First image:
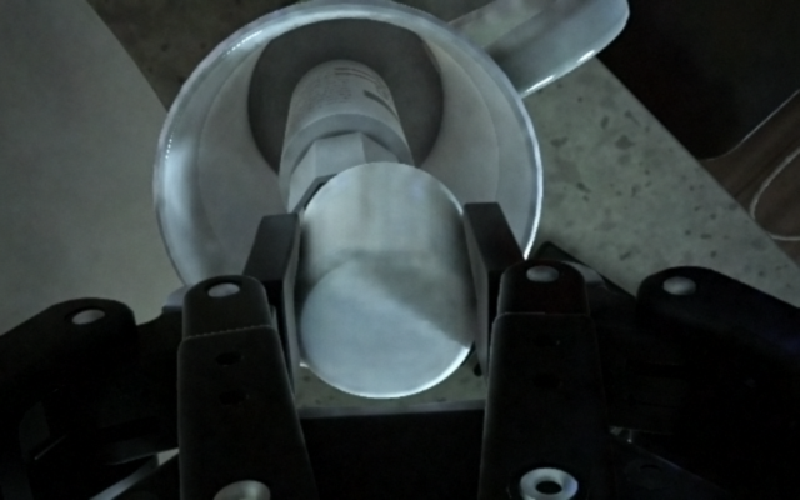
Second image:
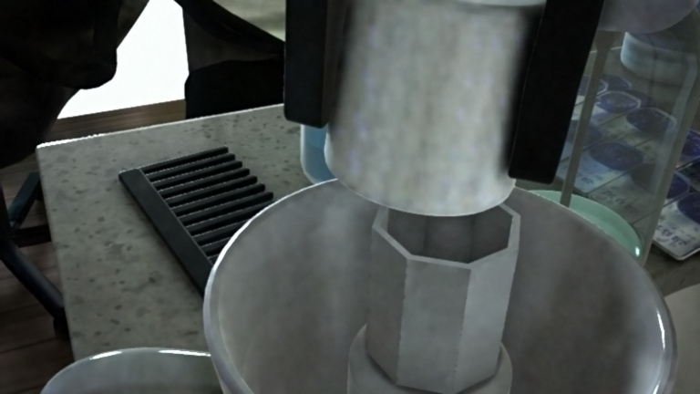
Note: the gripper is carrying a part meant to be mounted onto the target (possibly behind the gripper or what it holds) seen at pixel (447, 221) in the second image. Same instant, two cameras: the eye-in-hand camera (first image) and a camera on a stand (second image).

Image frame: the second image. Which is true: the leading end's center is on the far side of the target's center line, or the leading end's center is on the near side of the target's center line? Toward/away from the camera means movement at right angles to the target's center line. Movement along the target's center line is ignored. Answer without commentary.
Near side

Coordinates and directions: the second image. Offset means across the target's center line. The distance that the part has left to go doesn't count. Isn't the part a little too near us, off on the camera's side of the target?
Yes

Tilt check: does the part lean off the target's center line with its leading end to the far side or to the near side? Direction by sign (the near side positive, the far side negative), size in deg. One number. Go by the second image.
+6

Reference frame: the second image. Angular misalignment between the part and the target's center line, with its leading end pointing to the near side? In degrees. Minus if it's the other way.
+6

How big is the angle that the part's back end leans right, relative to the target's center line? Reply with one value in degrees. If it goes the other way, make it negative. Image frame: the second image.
+5

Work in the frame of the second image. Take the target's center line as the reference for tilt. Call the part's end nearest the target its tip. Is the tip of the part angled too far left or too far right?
Too far left
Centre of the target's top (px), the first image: [353, 230]
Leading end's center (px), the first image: [383, 235]
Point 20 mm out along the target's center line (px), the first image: [357, 265]
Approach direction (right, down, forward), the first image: [-0.09, -0.37, 0.93]
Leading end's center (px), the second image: [417, 172]
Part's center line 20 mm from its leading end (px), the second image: [437, 66]
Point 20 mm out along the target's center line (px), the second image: [458, 127]
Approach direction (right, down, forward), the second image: [-0.03, 0.84, 0.55]
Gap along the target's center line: 10.7 mm
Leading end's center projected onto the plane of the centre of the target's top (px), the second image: [412, 220]
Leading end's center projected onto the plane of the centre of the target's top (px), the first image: [380, 218]

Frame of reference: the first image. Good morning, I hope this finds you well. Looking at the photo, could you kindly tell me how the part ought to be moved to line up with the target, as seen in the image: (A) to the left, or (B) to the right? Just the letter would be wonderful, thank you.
A

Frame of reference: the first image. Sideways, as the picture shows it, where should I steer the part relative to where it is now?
Further left

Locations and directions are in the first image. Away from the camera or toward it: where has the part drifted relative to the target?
Toward it

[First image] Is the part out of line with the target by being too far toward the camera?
Yes
